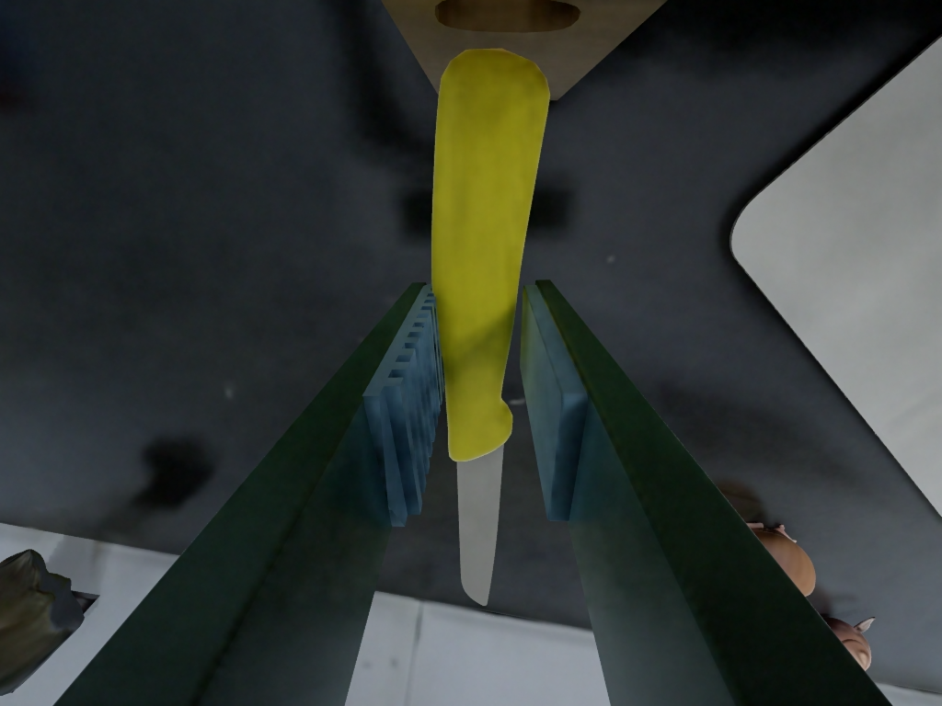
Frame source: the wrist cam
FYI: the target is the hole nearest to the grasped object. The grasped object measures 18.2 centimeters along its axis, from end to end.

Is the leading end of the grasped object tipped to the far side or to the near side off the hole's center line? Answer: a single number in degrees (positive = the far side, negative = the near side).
0

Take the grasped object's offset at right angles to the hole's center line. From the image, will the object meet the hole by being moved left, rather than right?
No

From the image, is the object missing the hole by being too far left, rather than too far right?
Yes

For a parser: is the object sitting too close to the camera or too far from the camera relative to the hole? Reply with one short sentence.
It is too close to the camera.

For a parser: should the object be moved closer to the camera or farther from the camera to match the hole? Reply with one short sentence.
It should be moved farther from the camera.

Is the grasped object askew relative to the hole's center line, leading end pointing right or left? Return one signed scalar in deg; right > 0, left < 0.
1

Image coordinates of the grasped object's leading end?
(492, 47)

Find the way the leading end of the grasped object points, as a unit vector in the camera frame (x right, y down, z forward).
[0.04, -0.87, -0.49]

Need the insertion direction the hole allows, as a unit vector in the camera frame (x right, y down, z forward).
[0.02, -0.87, -0.49]

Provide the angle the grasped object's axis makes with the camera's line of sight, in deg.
76

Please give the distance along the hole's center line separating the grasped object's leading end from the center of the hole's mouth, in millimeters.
4.4

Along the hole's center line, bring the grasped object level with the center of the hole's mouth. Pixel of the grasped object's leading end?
(493, 11)
